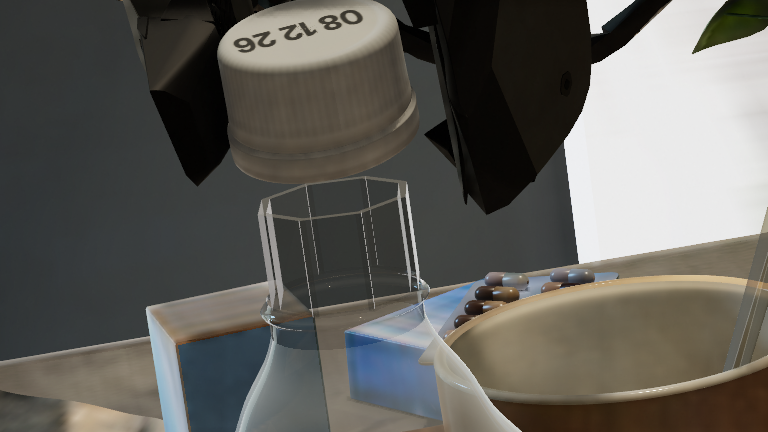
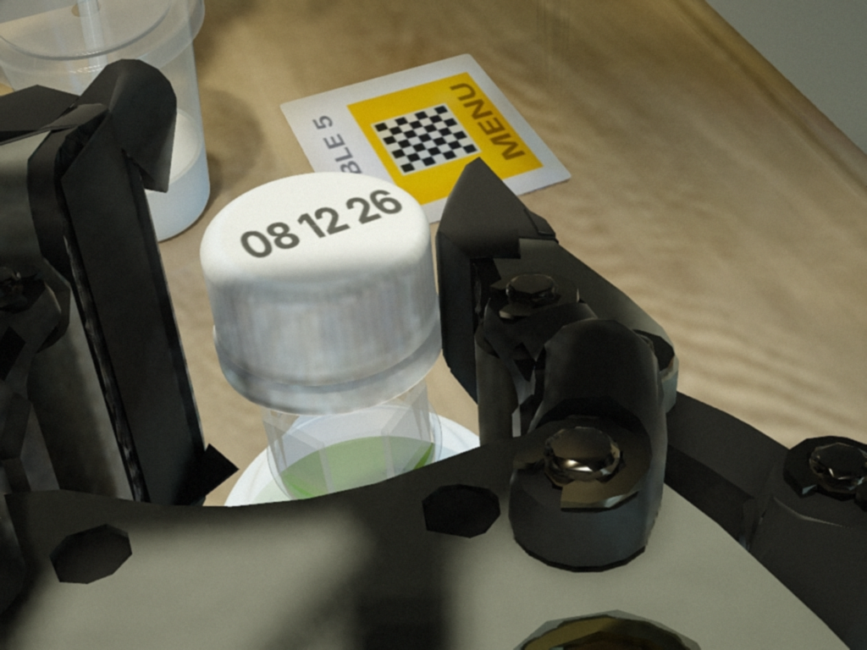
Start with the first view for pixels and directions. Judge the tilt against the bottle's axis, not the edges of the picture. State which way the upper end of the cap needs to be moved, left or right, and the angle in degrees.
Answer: Right, 2 degrees

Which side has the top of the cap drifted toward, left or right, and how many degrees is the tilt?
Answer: Left, 2°

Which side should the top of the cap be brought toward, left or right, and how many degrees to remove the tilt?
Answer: Right, 2°

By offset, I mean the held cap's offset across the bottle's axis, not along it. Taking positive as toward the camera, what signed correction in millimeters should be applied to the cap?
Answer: +1.6 mm

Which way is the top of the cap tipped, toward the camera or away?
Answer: toward
